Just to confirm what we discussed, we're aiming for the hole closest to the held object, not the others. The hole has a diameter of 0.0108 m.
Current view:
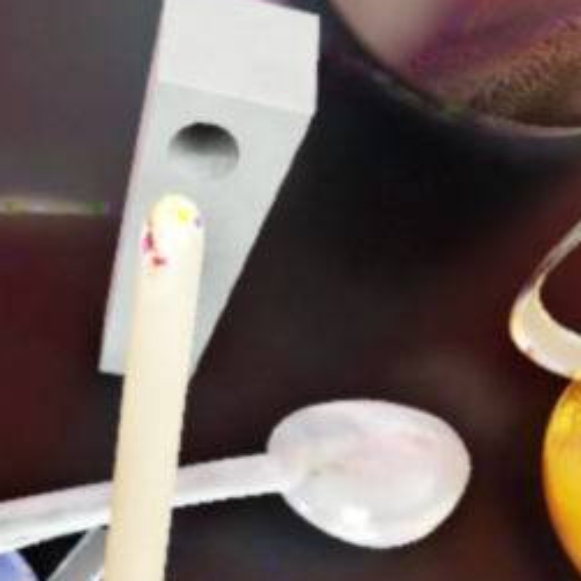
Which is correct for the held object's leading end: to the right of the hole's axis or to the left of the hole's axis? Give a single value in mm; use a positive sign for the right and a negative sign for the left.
-3.4

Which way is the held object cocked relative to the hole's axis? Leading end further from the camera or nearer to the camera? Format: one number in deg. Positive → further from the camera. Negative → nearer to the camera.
-3

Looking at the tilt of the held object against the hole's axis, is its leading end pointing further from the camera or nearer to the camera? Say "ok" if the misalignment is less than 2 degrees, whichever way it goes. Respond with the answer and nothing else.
nearer

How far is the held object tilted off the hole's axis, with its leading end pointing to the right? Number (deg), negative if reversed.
1

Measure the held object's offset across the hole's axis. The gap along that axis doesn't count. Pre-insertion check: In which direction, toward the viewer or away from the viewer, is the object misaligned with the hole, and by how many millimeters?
Away from the viewer, 3.9 mm

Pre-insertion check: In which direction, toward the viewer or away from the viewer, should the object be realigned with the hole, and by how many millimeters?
Toward the viewer, 3.9 mm

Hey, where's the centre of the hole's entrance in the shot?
(203, 153)

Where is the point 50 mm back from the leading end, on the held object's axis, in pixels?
(140, 519)

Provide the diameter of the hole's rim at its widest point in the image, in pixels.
72 px

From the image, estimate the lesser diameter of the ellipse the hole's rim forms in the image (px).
59 px

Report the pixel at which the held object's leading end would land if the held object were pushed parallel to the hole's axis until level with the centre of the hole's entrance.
(178, 173)
